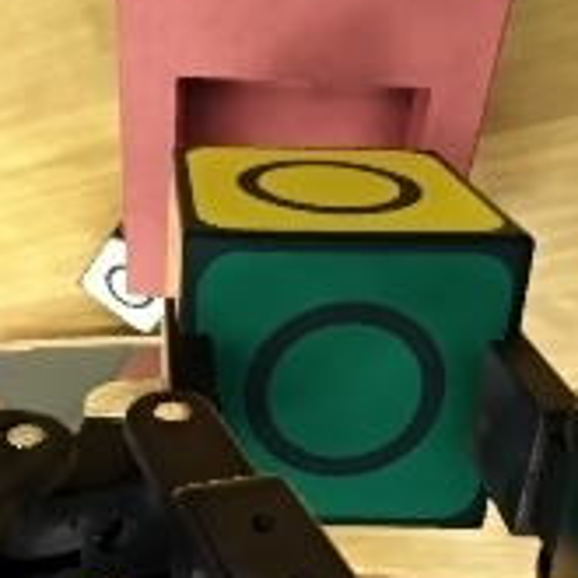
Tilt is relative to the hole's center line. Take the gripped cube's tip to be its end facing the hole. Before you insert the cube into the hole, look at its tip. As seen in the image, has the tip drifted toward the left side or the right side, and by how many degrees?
The left side, 8 degrees
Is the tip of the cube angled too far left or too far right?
Too far left
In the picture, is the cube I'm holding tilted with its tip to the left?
Yes
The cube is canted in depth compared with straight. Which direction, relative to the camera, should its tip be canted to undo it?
Toward the camera
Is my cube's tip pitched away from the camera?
Yes.
